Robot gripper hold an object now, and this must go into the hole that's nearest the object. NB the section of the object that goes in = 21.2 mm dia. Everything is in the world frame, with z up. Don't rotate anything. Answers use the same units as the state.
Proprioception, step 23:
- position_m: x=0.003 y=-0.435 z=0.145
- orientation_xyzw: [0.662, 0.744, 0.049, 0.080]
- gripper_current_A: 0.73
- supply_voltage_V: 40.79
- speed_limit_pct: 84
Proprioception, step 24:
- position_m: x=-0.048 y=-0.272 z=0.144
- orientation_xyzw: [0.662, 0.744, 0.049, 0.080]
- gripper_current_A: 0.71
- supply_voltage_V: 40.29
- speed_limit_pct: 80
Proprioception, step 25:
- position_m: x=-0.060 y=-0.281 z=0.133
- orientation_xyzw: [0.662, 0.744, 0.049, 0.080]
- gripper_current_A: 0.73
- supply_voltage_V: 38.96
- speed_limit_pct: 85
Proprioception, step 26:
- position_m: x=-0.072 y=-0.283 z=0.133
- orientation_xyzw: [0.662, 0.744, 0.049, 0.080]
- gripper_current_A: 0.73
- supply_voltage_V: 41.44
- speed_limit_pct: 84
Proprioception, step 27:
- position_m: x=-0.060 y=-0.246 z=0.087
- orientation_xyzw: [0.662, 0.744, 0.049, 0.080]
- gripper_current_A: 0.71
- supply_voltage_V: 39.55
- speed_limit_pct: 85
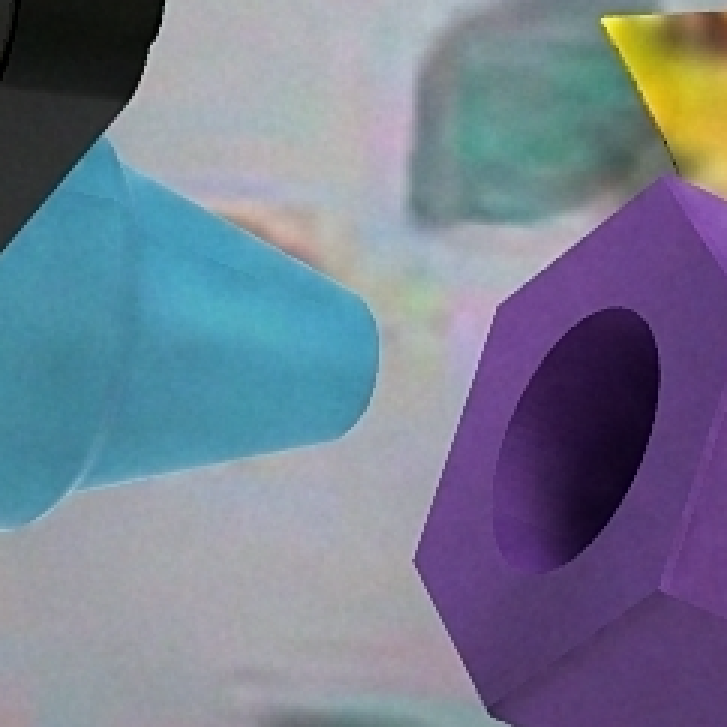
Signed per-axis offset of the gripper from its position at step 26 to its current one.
x=0.012 y=0.037 z=-0.046
